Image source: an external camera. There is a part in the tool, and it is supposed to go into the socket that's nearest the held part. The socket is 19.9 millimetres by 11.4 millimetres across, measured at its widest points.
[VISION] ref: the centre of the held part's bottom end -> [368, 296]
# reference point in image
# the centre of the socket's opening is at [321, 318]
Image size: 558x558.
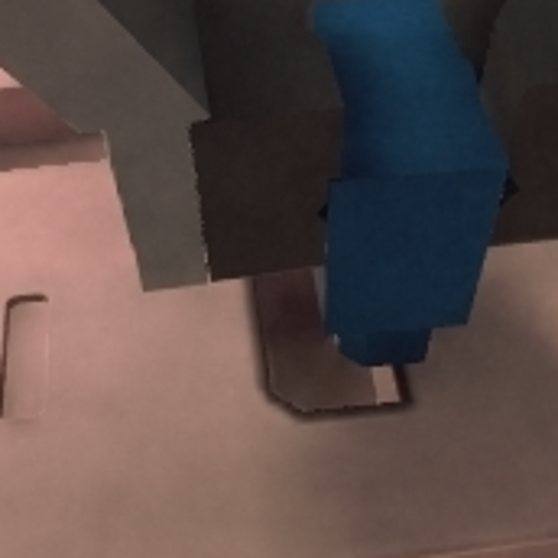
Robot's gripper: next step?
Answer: Move the part 4.5 mm left and 2.9 mm towards the camera. Then slide it straight in.
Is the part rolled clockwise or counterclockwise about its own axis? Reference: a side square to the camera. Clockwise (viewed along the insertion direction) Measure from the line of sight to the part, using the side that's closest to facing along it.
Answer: Counterclockwise
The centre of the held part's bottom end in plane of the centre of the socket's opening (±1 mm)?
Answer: Yes
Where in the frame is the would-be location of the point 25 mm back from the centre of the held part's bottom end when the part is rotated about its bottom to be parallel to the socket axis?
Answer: [388, 82]
